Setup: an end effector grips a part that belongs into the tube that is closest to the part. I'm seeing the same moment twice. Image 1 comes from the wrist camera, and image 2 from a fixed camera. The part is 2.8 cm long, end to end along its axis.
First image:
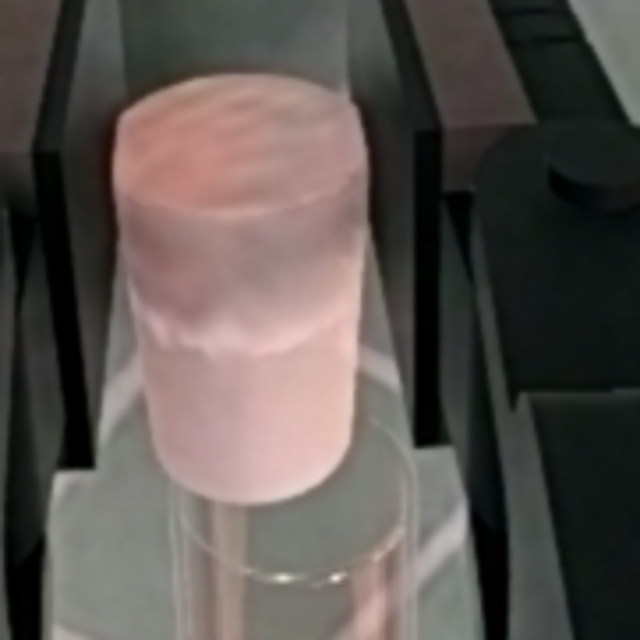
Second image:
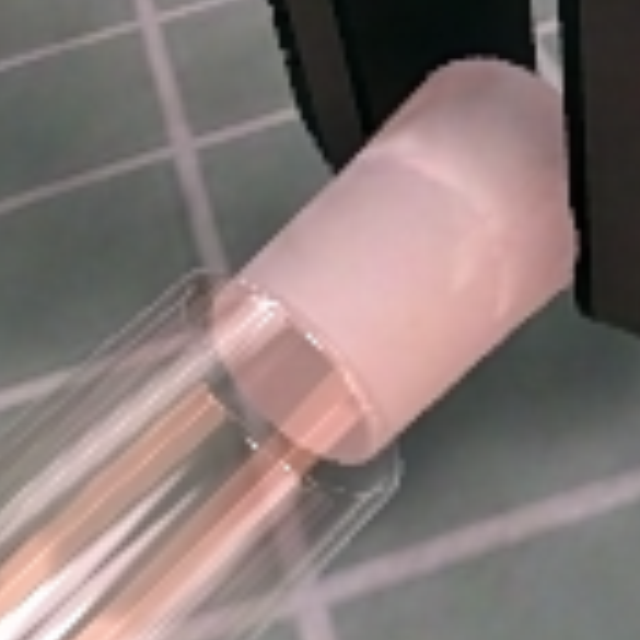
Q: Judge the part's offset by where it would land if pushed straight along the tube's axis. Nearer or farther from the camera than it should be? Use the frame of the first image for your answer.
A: farther
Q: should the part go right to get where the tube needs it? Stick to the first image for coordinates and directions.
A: yes
